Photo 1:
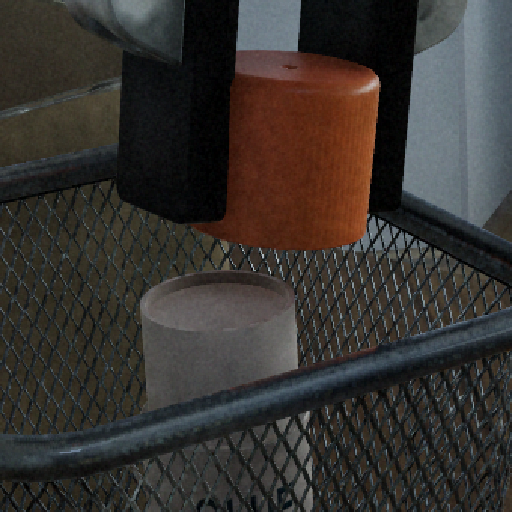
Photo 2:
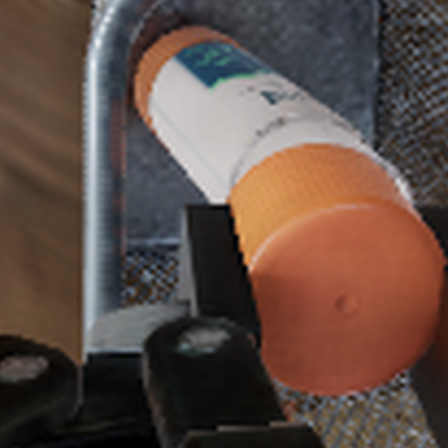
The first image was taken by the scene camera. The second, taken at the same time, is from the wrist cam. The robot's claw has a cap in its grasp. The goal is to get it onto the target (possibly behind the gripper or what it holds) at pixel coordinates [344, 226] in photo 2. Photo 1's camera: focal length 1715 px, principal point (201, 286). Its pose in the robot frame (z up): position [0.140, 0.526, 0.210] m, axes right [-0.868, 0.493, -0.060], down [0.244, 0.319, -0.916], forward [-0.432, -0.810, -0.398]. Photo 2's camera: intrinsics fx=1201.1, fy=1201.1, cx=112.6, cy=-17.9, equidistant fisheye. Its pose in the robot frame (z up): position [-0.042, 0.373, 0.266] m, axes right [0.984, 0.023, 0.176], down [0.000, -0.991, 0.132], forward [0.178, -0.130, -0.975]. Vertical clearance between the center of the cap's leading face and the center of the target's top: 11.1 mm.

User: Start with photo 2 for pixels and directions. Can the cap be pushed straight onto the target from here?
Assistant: Not yet. Swing the cap's tail end 9.3° to the right, pivoting on its leading end. Shift the cap 9.2 mm to the right and 3.1 mm toward the bottom of the picture. Then guide it straight on.
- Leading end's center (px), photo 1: (275, 223)
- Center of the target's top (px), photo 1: (217, 299)
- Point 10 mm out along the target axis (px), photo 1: (213, 239)
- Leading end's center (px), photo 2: (312, 235)
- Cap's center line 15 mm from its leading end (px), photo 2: (332, 275)
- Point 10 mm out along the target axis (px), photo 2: (368, 248)
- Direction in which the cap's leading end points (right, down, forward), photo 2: [-0.01, -0.14, 0.99]
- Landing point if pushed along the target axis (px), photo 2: (288, 211)
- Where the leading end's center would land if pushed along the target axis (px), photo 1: (278, 290)
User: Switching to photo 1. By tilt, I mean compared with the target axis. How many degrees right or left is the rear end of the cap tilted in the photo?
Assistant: 7.7° right.
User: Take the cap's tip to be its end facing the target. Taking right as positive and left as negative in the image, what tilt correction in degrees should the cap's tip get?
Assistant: 7.7°
